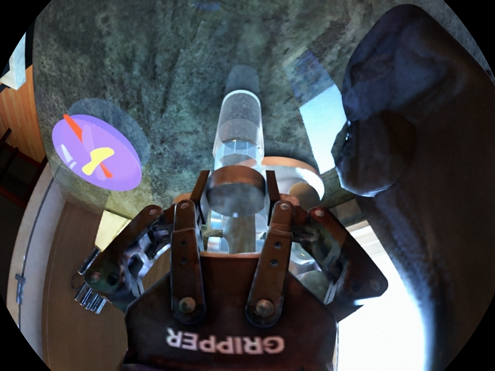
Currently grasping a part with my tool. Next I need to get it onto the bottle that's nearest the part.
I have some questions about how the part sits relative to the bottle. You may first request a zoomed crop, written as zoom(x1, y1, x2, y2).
zoom(170, 110, 270, 210)
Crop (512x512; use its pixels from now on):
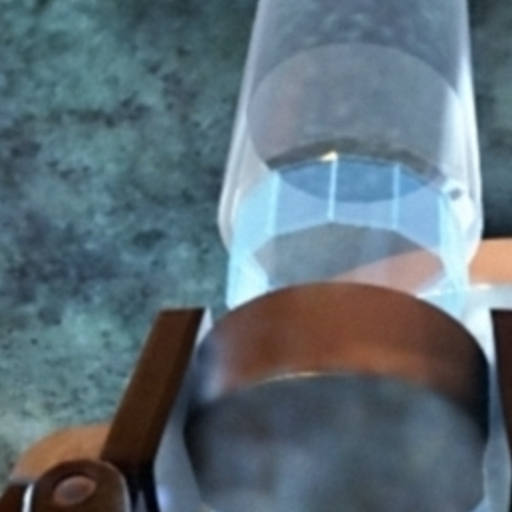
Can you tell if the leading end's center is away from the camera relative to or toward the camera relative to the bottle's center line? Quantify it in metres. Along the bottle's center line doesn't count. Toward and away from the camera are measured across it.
0.0004 m away
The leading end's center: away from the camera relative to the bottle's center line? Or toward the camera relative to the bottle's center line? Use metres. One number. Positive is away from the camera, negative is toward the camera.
0.0004
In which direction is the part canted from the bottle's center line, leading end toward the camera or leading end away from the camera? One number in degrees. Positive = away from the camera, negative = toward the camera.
6
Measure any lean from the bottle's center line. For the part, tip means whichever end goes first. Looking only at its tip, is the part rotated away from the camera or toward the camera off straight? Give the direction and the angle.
Away from the camera, 6°
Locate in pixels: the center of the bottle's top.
[345, 298]
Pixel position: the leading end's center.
[341, 384]
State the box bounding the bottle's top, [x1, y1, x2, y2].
[225, 216, 465, 365]
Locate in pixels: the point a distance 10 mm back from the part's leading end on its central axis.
[339, 441]
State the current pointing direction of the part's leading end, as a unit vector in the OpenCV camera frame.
[0.00, -0.78, 0.63]
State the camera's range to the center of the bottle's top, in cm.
14.5 cm
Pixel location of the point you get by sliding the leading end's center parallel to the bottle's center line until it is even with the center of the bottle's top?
[346, 300]
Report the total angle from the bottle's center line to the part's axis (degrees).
6
